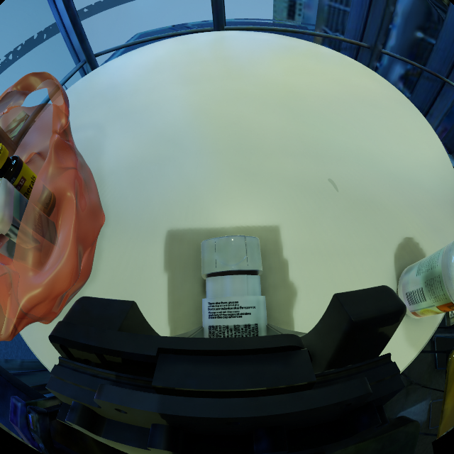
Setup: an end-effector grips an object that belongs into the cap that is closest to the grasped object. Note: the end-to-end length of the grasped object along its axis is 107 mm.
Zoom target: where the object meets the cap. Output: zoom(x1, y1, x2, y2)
zoom(180, 240, 300, 360)
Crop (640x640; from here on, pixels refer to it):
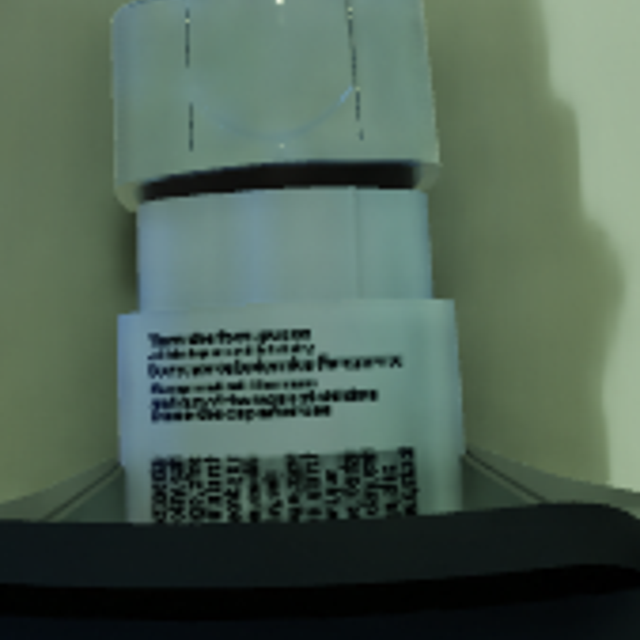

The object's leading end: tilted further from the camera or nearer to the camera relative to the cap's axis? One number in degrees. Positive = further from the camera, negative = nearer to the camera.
-1

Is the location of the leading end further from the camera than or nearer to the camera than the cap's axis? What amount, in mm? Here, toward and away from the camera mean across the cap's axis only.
Hard to tell from this view: probably between 7 mm nearer and 3 mm further. I'd look again from closer, or from another side.
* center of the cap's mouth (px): (279, 189)
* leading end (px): (282, 208)
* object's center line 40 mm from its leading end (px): (294, 495)
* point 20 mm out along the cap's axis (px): (289, 330)
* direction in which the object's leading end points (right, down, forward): [-0.03, -0.90, 0.43]
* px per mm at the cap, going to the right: 7.1
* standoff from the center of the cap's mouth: 3 mm
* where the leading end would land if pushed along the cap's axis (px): (281, 189)
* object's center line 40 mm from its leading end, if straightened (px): (302, 495)
